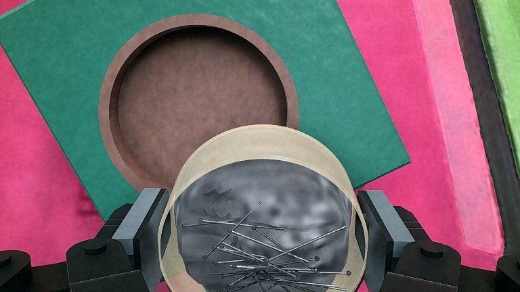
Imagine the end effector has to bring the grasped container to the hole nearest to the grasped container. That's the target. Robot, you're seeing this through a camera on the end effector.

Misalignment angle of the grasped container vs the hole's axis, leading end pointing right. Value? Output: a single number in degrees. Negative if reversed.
0
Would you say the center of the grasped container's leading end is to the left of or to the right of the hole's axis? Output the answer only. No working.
right
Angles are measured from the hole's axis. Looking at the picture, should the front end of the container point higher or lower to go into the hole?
lower
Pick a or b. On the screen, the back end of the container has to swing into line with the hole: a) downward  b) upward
b
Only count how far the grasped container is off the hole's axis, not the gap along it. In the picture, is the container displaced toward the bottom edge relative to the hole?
Yes
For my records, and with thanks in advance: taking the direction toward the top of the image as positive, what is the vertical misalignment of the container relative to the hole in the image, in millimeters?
-28.4 mm
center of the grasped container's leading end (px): (263, 209)
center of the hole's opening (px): (198, 116)
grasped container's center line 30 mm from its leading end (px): (262, 263)
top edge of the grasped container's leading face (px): (263, 123)
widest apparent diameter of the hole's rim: 181 px
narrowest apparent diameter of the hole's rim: 176 px
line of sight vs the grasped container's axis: 29°
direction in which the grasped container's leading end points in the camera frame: [0.01, -0.36, 0.93]
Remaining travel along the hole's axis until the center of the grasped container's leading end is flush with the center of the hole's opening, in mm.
Can't tell exactly from nearly end-on: about 2 to 20 mm. A look from the side would settle it.
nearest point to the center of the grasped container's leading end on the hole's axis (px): (193, 121)
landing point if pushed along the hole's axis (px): (263, 199)
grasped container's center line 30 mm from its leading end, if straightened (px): (262, 243)
